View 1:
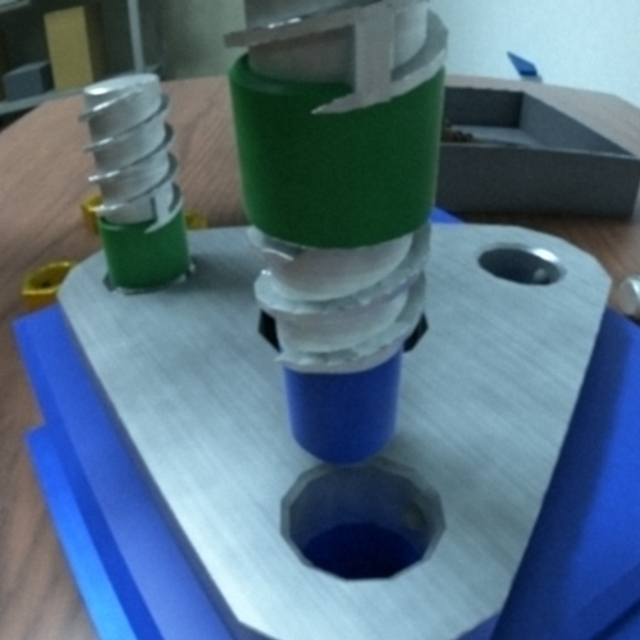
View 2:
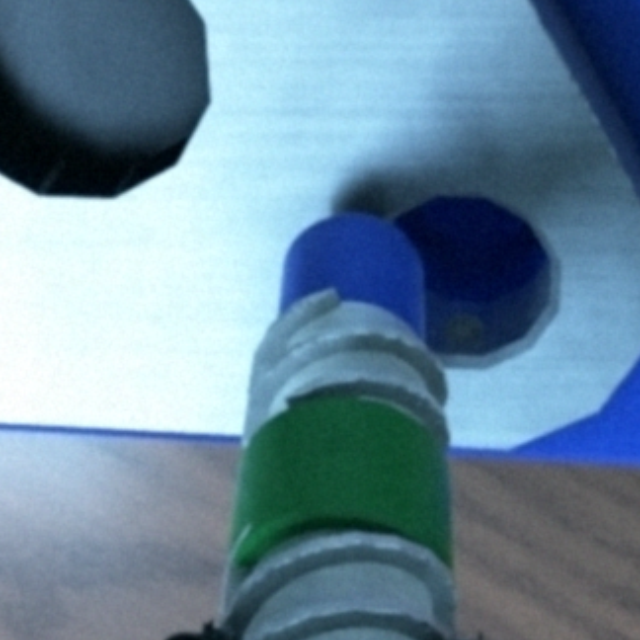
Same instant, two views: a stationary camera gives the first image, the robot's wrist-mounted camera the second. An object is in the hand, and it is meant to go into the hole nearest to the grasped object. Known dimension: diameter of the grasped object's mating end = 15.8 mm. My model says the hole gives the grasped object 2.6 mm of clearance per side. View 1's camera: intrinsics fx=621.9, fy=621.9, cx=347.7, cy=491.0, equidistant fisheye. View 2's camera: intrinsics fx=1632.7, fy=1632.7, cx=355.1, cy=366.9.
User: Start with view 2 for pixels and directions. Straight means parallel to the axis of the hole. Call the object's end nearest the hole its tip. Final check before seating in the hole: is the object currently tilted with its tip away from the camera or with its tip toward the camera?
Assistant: It is tilted with its tip 4° toward the camera.
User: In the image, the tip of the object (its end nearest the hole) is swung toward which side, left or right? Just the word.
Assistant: left
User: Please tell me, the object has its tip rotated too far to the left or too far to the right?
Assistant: Too far to the left.
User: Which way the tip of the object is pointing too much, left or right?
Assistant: It points too much to the left.
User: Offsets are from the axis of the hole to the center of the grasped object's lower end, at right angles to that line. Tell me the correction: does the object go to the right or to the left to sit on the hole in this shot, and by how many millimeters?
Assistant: To the right, 12.5 millimeters
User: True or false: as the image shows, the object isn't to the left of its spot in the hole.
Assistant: False
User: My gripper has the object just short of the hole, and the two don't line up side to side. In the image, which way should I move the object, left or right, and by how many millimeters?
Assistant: Right, 12.5 mm
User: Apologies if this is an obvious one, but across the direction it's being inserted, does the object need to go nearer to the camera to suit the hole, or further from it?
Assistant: further
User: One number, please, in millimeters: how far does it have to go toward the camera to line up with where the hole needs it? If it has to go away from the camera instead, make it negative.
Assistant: -1.9 mm
